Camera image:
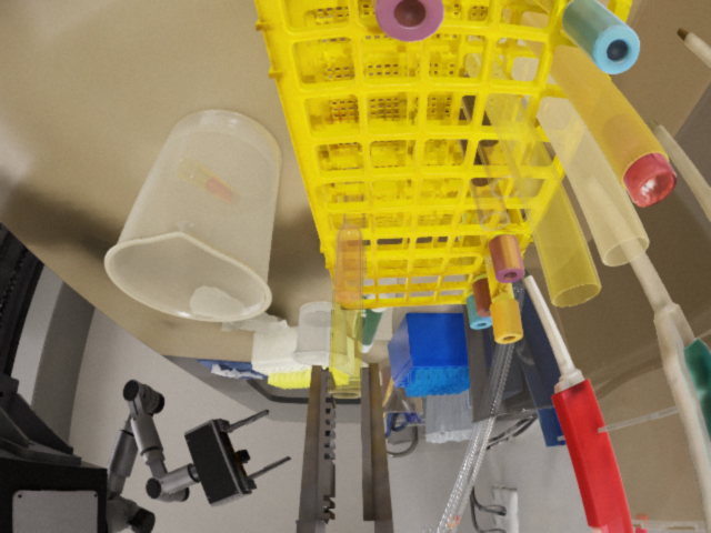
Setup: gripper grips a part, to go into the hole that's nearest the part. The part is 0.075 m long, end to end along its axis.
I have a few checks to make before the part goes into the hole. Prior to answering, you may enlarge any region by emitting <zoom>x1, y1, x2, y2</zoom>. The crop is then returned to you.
<zoom>300, 190, 430, 320</zoom>
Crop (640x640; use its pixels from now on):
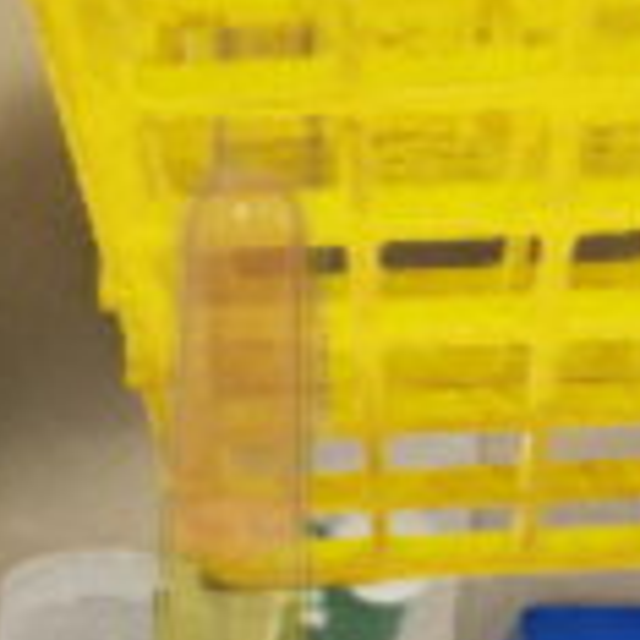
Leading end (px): (247, 174)
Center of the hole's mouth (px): (248, 178)
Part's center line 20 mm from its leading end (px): (241, 359)
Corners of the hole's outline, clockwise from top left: (142, 126), (336, 115), (345, 227), (168, 236)
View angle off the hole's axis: 53.4 deg
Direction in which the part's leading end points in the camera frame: [0.02, -0.85, 0.53]
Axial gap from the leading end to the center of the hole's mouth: 0.16 cm
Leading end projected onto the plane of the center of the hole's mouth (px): (247, 160)

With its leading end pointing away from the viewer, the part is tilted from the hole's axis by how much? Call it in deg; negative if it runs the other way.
+2.0

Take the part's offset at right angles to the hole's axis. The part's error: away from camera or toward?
Toward the camera.
